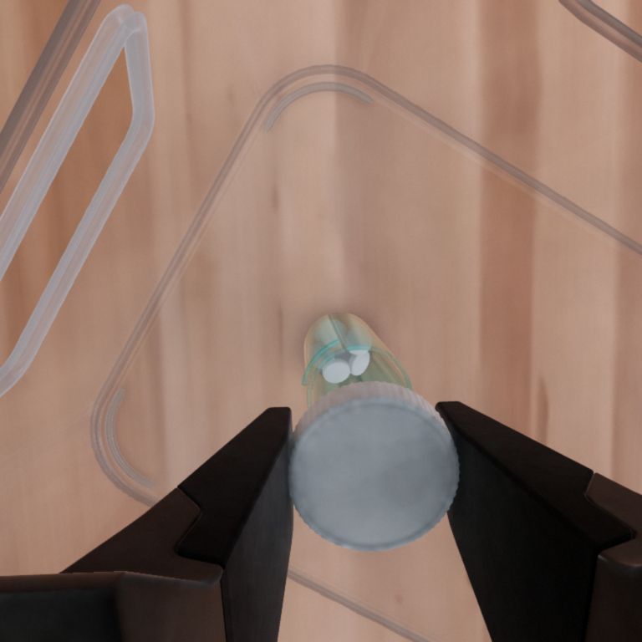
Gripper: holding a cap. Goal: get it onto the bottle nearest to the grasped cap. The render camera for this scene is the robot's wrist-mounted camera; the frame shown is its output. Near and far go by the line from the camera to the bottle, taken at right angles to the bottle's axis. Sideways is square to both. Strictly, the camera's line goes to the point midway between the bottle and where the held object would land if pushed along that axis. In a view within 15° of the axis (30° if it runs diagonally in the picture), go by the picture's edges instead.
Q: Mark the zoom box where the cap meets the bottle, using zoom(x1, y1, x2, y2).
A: zoom(250, 340, 520, 610)
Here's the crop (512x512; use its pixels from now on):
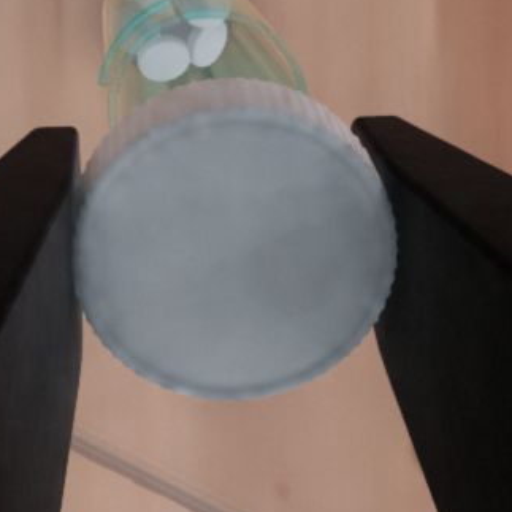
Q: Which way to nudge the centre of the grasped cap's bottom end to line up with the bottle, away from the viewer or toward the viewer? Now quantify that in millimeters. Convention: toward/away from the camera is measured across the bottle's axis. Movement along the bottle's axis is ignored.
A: 0.2 mm toward
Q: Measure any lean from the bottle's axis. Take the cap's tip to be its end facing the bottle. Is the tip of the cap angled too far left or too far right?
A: Too far right
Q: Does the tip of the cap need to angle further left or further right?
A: Further left
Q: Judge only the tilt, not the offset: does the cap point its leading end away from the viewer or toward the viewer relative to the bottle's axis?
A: Toward
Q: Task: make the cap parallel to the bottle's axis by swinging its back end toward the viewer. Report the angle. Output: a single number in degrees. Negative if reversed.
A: 6
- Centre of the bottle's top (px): (209, 109)
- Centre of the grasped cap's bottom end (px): (227, 221)
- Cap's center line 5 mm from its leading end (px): (233, 250)
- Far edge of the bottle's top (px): (242, 201)
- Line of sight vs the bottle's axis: 16°
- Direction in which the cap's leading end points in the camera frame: [-0.02, -0.26, 0.97]
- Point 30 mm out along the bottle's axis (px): (245, 200)
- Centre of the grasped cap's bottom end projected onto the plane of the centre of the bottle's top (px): (192, 118)
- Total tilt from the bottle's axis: 7°
